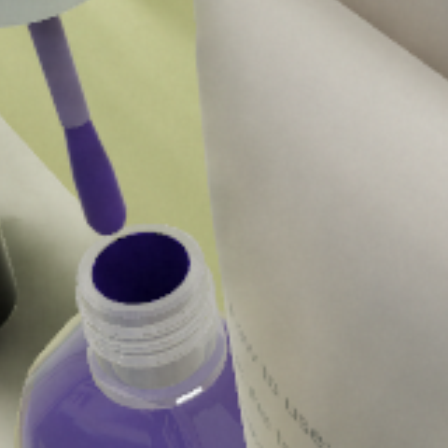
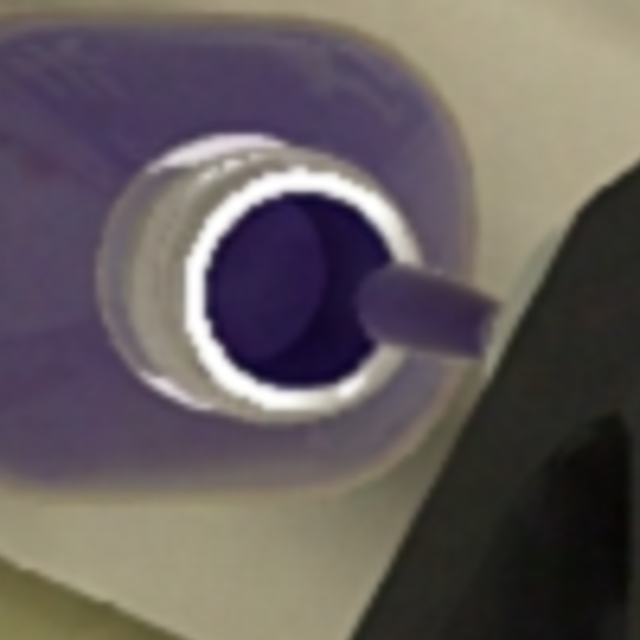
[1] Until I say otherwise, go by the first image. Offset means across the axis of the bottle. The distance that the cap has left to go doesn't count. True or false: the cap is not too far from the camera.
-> False
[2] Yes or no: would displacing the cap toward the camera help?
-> Yes
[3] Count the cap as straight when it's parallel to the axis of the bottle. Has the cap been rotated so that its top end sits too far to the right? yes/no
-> no
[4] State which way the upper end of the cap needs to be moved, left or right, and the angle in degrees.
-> Right, 4 degrees
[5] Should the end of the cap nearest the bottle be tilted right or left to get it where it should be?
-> left
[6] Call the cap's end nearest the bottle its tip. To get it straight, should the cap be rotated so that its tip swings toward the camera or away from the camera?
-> Away from the camera
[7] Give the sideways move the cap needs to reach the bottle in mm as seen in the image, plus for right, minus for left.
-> +1.9 mm
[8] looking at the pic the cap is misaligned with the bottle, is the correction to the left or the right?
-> to the right
